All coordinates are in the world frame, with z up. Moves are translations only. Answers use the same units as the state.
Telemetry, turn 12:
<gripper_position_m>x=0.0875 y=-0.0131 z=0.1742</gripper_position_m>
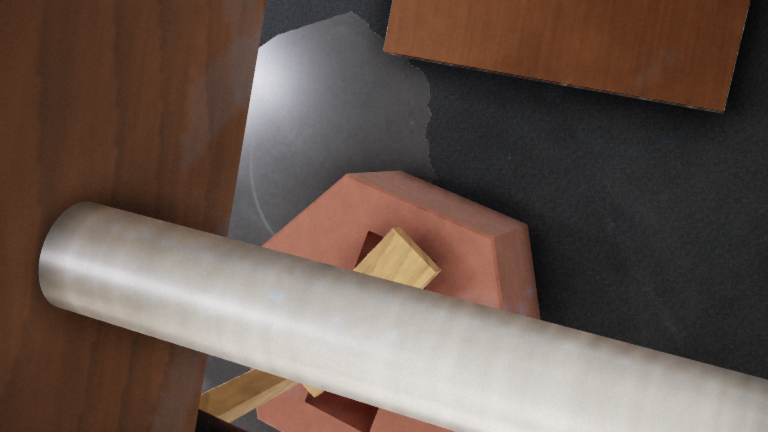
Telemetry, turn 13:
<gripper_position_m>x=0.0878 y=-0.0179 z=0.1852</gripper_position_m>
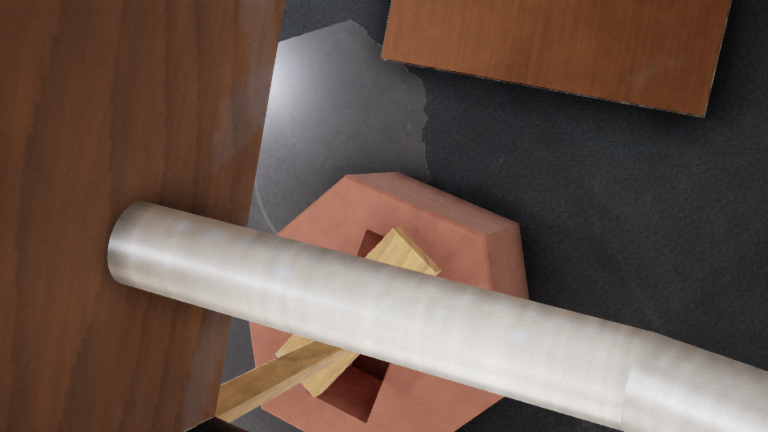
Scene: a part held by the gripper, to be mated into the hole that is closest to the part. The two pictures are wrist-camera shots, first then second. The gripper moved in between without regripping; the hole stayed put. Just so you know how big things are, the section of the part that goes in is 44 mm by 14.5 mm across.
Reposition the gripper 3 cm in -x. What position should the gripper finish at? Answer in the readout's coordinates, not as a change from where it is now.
x=0.0578 y=-0.0179 z=0.1852
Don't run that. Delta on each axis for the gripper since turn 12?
x=0.0003 y=-0.0048 z=0.0110
